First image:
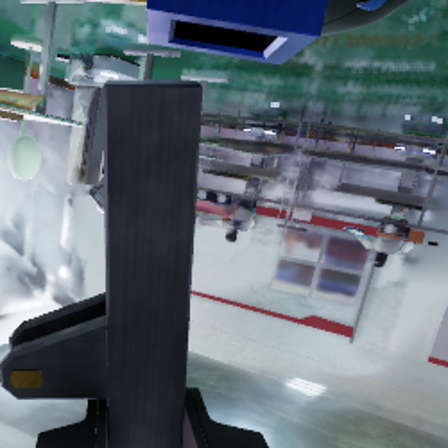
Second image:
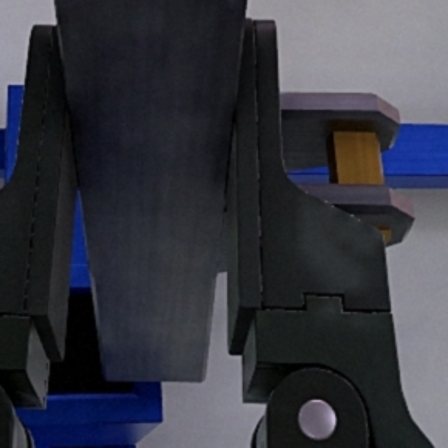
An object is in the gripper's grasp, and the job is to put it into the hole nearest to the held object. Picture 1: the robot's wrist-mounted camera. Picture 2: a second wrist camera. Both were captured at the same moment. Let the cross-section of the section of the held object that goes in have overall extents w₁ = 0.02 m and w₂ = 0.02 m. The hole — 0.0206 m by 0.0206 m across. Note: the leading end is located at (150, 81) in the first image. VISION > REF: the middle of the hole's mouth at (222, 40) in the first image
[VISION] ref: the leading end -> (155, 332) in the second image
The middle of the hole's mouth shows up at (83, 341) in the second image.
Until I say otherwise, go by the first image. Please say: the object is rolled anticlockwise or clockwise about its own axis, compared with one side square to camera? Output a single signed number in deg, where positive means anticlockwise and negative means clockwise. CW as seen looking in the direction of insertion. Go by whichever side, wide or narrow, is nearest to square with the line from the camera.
-3
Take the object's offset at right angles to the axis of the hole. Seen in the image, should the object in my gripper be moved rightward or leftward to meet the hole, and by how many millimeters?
Rightward, 13 mm
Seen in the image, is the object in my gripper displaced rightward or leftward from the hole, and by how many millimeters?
Leftward, 13 mm
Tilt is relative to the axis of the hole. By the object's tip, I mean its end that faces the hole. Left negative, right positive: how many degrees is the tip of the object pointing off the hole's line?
-8°
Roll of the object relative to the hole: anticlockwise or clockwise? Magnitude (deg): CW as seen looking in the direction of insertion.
clockwise, 4°
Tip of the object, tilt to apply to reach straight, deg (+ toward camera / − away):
-10°
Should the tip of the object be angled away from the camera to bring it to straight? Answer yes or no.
yes
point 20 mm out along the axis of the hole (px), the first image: (203, 141)
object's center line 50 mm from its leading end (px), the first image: (146, 299)
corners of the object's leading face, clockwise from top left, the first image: (104, 79), (191, 79), (203, 83), (102, 83)
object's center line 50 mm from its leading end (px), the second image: (154, 219)
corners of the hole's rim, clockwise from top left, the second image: (32, 289), (132, 289), (136, 394), (30, 397)
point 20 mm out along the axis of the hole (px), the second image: (93, 320)
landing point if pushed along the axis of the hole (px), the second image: (147, 342)
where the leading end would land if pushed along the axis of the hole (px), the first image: (158, 29)
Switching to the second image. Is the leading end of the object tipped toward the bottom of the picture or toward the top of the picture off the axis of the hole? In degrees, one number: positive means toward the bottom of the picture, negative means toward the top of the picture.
9
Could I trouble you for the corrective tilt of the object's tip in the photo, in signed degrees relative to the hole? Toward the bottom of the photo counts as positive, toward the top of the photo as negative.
-9°
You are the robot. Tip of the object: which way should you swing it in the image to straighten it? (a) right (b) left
b
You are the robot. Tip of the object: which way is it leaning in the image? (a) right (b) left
a
